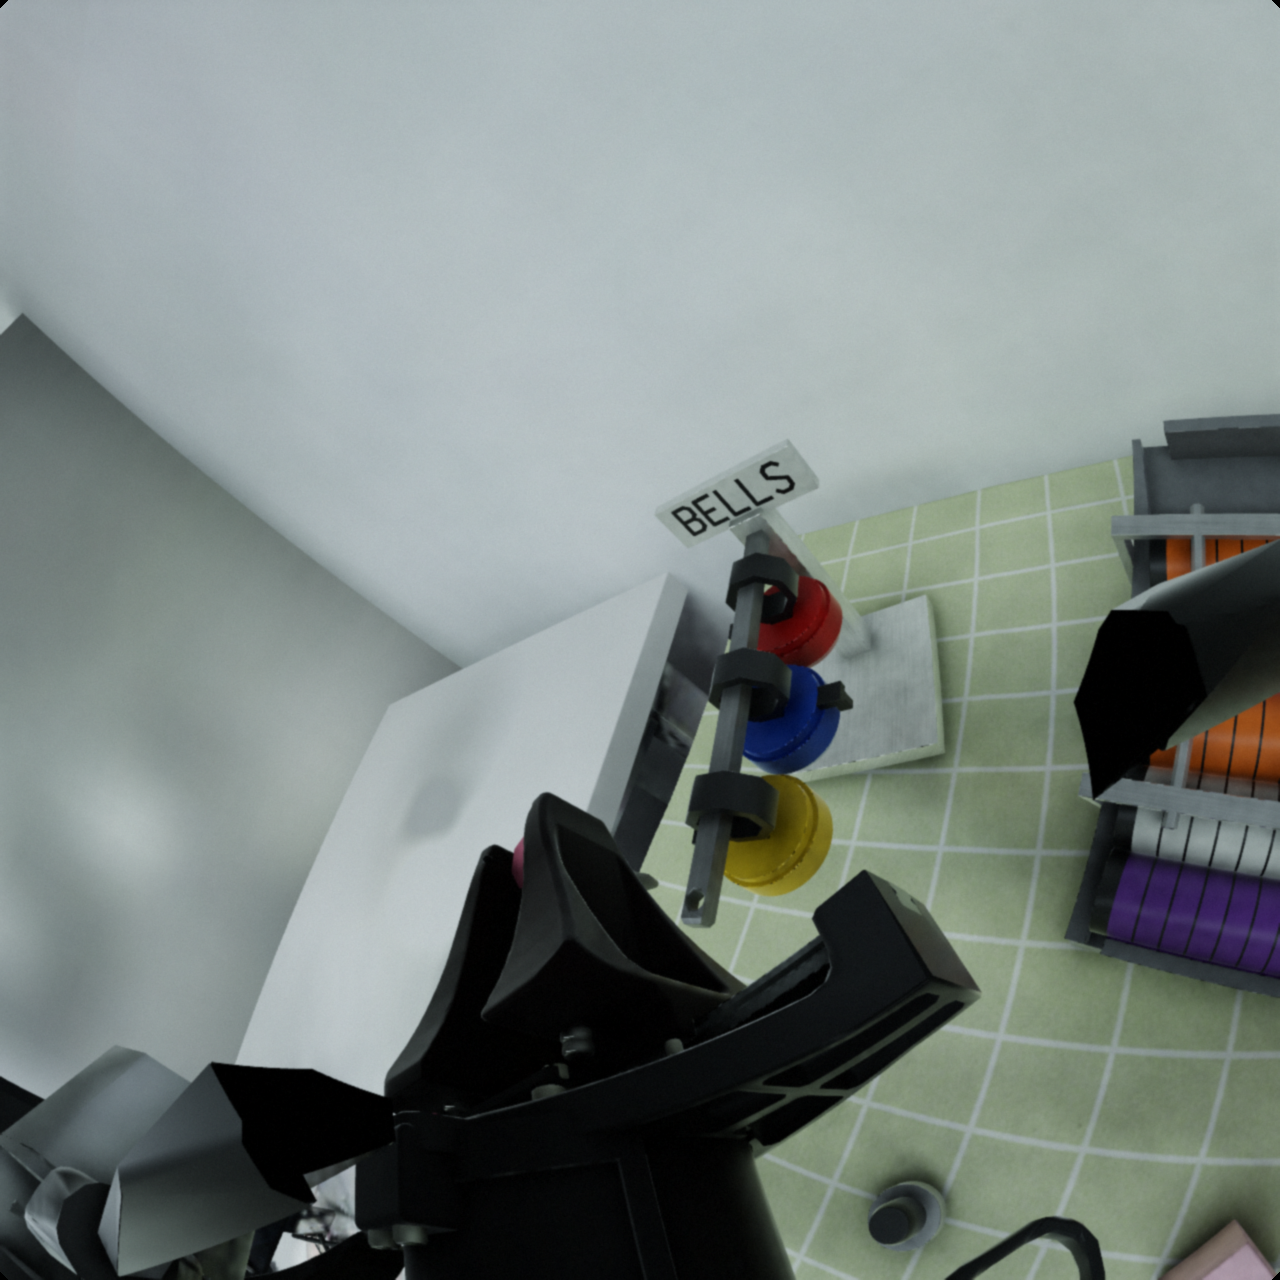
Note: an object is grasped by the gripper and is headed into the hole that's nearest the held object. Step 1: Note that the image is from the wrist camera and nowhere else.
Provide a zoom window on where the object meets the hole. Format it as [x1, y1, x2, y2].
[620, 840, 720, 940]
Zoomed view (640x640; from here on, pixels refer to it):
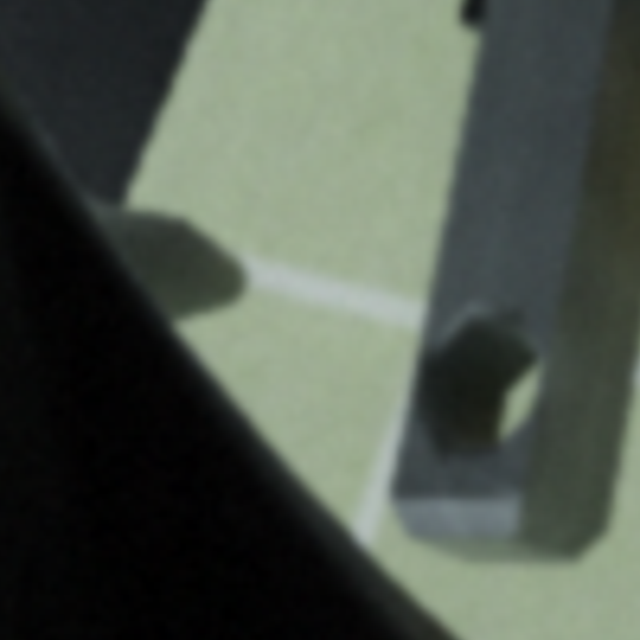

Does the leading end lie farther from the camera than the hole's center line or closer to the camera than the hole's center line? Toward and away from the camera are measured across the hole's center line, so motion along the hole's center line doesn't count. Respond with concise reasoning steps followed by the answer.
Leading end at [233, 281], hole at [477, 382]
Gap along the axis ≈ 15.8 mm
Pushed straight in, it lands at [438, 378]
Its miss has a component of 36.0 px farther from the camera
Scale that way ≈ 14.83 px/mm
Offset = 36.0 / 14.83 = 2.4 mm
=> Farther

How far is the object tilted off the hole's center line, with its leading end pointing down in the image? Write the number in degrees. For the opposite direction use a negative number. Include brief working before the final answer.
Leading end at [233, 281]
10 mm back along its center line: [88, 257]
If it were straight, that would be at [92, 213]
The difference has a component of 41.7 px down in the image
At about 21.65 px/mm, that's 41.7 / 21.65 = 1.9 mm
Its tail end leans asin(1.9 / 10) = 11° that way, so its leading end points up in the image
=> -11

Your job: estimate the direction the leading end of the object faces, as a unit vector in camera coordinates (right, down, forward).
[0.68, 0.38, 0.63]

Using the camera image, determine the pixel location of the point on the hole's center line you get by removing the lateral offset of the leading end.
[272, 285]
